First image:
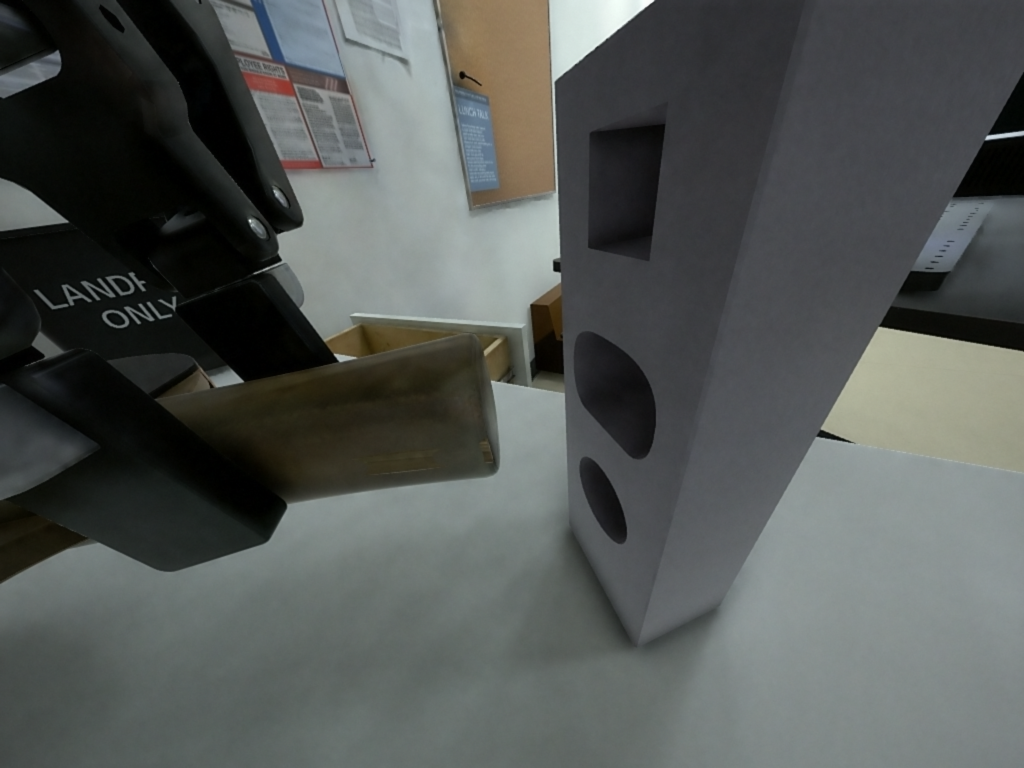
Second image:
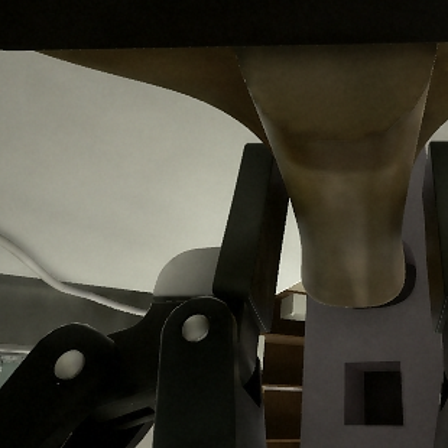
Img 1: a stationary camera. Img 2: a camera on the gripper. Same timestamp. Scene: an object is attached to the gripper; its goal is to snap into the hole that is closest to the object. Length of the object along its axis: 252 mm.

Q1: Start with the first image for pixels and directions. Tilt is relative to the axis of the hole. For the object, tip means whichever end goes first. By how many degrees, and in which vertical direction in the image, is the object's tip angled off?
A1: 5.3° down

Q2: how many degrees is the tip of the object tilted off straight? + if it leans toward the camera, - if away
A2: +11.5°

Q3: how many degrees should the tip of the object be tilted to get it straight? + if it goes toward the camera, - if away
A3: -11.5°

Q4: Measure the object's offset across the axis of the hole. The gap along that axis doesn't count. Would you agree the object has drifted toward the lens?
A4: Yes

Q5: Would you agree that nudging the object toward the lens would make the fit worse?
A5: Yes
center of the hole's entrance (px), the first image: (606, 391)
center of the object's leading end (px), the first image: (489, 397)
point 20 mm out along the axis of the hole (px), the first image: (534, 414)
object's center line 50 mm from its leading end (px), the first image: (272, 440)
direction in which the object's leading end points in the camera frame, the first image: [0.98, -0.19, -0.01]
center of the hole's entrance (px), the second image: (370, 271)
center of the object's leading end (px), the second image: (353, 268)
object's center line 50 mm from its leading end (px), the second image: (348, 194)
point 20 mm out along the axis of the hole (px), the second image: (358, 254)
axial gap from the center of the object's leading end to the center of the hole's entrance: 29.9 mm
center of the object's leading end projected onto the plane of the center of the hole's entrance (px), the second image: (371, 291)
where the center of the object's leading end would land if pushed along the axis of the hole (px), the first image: (607, 364)
